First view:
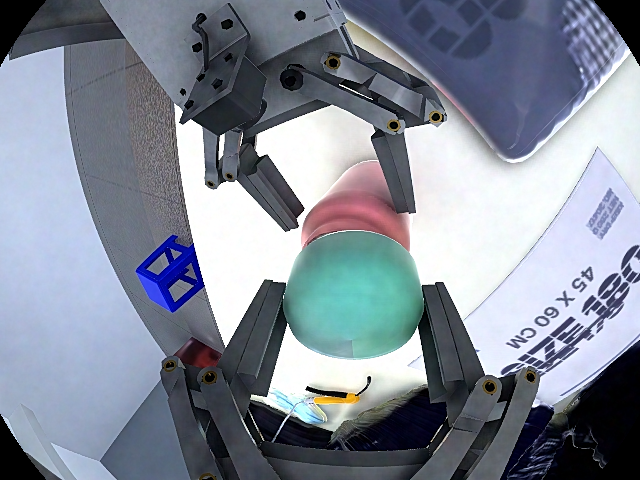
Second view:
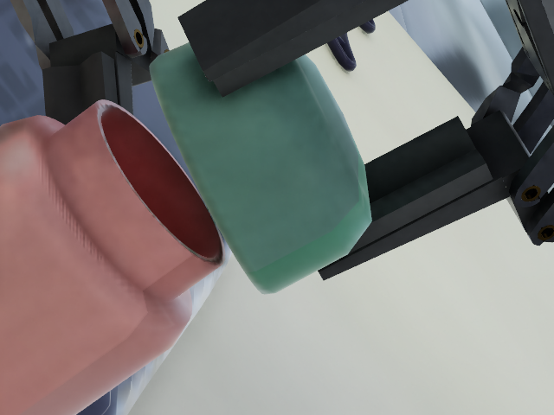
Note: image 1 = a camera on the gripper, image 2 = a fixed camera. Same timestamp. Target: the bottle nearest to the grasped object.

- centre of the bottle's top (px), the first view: (343, 268)
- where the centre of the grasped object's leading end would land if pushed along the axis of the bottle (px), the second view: (180, 199)
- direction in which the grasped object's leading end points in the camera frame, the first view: [0.13, -0.55, 0.83]
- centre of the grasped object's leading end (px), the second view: (208, 179)
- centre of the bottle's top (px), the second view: (161, 182)
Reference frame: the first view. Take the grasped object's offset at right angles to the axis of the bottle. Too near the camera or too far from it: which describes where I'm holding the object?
Too near the camera.
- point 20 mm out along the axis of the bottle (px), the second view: (219, 140)
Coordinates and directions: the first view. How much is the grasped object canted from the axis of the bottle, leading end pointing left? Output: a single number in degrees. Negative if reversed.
13
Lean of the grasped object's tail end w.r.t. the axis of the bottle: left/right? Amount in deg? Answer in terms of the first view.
13° right
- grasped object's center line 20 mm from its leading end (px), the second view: (274, 147)
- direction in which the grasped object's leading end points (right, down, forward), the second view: [-0.90, 0.44, 0.08]
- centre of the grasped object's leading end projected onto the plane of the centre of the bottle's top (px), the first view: (358, 270)
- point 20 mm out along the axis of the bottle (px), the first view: (333, 289)
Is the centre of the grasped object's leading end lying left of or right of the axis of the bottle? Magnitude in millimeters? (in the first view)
9.0 mm right
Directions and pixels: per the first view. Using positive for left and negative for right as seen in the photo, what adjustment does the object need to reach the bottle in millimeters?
+9.0 mm
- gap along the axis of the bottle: 9.7 mm
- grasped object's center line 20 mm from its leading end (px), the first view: (353, 307)
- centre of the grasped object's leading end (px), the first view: (354, 281)
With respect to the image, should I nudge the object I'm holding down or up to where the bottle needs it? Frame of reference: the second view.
up
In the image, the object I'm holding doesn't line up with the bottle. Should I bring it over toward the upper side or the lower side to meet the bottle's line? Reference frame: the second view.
upper
